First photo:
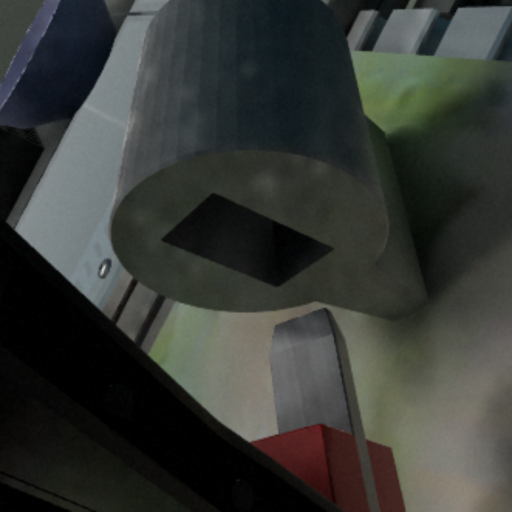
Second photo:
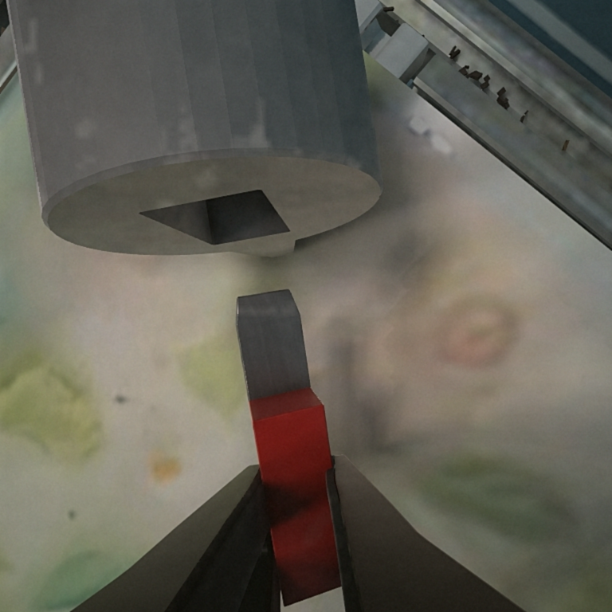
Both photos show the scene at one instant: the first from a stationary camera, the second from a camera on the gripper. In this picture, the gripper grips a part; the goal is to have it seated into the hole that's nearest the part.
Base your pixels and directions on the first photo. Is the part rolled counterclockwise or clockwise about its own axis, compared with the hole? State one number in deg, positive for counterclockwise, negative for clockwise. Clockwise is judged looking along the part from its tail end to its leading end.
-17.8
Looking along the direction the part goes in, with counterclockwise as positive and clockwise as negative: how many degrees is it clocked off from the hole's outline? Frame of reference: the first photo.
-17.8°
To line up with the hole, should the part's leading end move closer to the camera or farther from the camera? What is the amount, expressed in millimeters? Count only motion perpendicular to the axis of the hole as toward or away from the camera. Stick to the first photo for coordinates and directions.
5 mm closer
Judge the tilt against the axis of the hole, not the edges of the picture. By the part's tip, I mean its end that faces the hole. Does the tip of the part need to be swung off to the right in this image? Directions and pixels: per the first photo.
Yes.
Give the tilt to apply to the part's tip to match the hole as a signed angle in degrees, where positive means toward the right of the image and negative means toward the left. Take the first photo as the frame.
+4.1°
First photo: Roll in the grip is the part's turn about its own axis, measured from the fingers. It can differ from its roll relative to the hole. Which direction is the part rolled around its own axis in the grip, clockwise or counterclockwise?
clockwise
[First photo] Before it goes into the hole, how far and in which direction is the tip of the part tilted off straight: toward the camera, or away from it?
5.5° toward the camera
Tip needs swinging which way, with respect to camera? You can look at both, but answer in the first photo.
Away from the camera.
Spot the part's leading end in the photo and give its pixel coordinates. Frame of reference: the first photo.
(301, 317)
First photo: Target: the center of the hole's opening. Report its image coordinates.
(248, 244)
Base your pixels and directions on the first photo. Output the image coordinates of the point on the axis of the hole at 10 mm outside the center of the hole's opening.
(249, 297)
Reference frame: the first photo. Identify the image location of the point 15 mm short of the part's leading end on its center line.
(317, 414)
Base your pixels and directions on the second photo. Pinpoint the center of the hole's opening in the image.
(231, 224)
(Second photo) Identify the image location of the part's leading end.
(263, 292)
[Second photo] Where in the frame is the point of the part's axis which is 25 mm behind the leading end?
(283, 419)
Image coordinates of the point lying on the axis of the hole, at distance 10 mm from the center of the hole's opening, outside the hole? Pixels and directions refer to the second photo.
(241, 287)
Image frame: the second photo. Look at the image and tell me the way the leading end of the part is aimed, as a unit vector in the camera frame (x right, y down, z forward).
[-0.14, -0.98, -0.13]
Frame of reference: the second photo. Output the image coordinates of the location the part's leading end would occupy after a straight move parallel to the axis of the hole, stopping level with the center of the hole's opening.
(254, 234)
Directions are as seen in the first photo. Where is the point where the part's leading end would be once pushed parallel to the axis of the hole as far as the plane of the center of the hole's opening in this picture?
(296, 260)
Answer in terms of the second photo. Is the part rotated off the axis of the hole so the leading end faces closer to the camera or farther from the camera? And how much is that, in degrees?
6.9° closer
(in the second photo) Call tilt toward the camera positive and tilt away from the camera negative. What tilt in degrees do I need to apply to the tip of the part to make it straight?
-6.9°
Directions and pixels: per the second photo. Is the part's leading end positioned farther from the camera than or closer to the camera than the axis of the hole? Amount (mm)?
9 mm farther
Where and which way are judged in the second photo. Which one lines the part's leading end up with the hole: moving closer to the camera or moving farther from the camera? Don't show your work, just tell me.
closer
